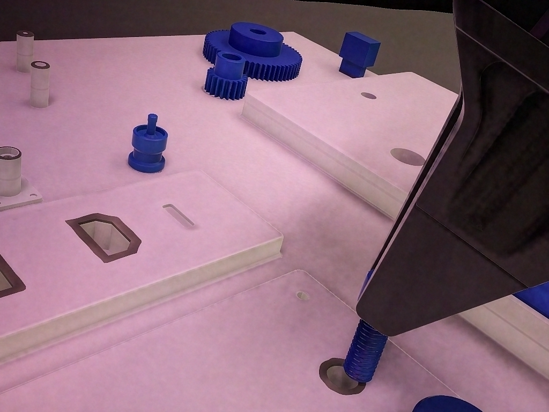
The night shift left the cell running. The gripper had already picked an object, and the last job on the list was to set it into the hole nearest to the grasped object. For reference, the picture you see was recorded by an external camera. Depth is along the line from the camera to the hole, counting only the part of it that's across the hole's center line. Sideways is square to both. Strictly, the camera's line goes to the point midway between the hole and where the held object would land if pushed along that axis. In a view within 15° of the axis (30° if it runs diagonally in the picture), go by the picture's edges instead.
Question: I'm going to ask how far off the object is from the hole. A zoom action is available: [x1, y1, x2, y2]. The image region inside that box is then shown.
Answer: [320, 312, 420, 412]
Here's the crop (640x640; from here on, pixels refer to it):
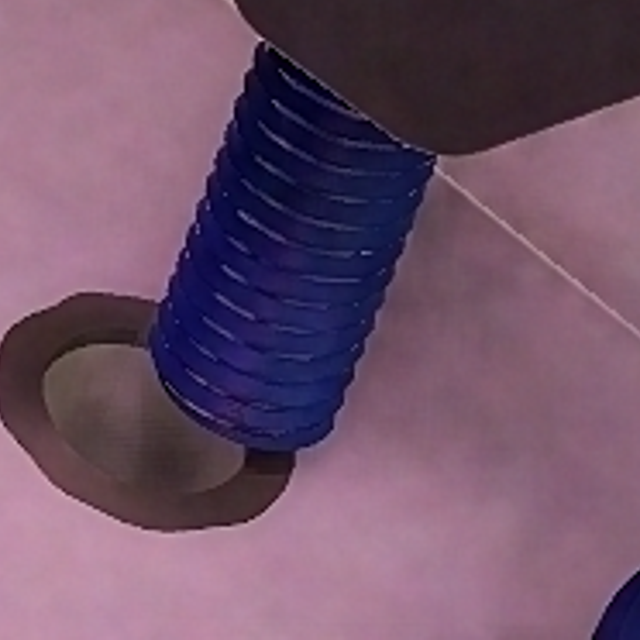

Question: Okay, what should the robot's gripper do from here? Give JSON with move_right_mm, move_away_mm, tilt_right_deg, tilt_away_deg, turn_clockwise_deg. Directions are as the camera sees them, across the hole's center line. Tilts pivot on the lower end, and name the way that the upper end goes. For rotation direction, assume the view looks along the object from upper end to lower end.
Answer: {"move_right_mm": -3.1, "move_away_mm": -2.8, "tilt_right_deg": 1, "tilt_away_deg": -6, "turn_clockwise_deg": 0}
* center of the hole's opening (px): (146, 409)
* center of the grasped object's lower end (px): (239, 384)
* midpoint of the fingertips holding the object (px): (371, 9)
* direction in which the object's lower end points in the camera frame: [-0.24, 0.88, 0.40]
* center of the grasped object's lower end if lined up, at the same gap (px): (152, 396)
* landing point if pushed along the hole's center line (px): (233, 397)
